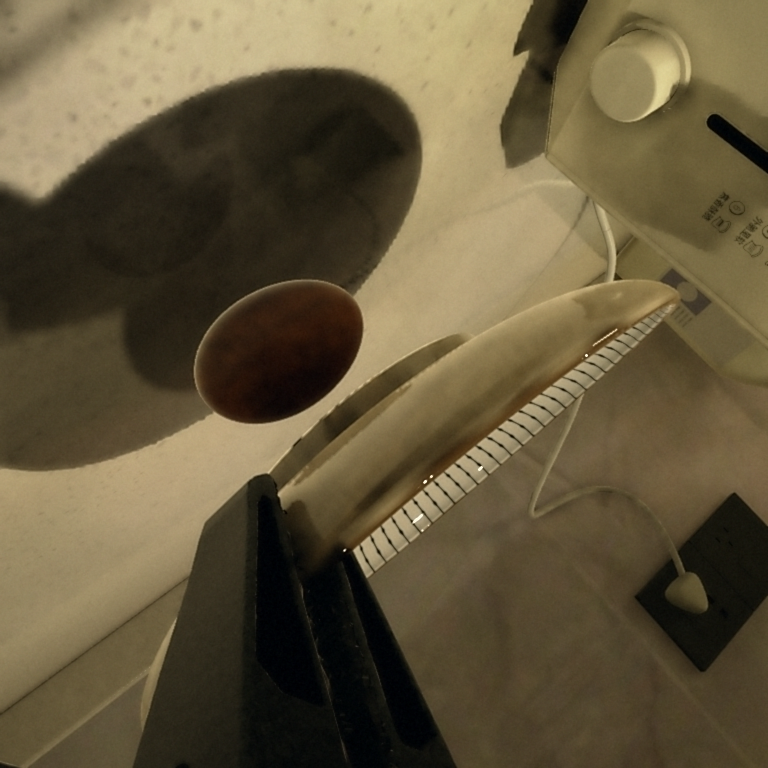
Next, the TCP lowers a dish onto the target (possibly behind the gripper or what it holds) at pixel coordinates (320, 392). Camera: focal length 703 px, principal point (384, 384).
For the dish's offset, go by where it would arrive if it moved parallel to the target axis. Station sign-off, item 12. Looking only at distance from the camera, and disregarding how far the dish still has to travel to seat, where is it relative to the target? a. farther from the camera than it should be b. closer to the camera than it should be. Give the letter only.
b
